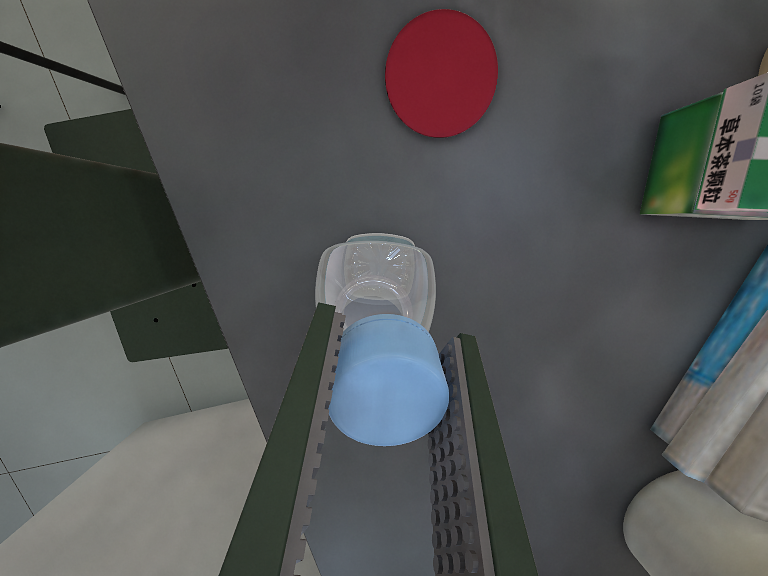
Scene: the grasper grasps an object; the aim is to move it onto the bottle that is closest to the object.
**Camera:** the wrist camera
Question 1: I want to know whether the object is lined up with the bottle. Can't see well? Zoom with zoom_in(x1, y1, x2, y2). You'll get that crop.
zoom_in(270, 210, 490, 430)
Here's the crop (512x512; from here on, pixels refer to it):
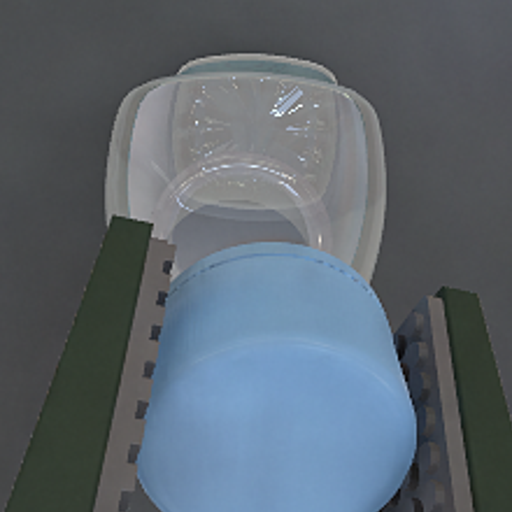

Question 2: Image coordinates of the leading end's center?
[267, 344]

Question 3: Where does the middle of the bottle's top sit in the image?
[239, 243]

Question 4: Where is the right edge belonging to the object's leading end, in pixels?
[386, 347]

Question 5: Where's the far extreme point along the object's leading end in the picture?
[257, 435]

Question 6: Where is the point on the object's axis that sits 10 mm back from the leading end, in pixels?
[271, 398]

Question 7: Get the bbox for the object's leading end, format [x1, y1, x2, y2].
[145, 240, 387, 435]

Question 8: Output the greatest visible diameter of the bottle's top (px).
185

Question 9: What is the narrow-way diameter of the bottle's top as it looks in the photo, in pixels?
174

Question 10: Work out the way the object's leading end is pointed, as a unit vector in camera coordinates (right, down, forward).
[-0.05, -0.43, 0.90]

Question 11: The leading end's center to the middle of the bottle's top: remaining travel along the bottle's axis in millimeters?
38.0 mm

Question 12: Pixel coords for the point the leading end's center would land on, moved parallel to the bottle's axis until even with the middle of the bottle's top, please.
[267, 253]

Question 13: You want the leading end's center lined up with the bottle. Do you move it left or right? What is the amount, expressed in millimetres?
5.2 mm left

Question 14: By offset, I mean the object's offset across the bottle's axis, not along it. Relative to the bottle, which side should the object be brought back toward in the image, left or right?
Left

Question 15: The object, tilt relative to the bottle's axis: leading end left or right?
left

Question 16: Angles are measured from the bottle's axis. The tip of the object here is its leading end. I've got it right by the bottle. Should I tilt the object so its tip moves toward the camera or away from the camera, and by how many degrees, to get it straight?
Tip away from the camera, 13°

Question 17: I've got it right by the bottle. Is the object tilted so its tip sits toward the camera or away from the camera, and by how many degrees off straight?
Tip toward the camera, 13°
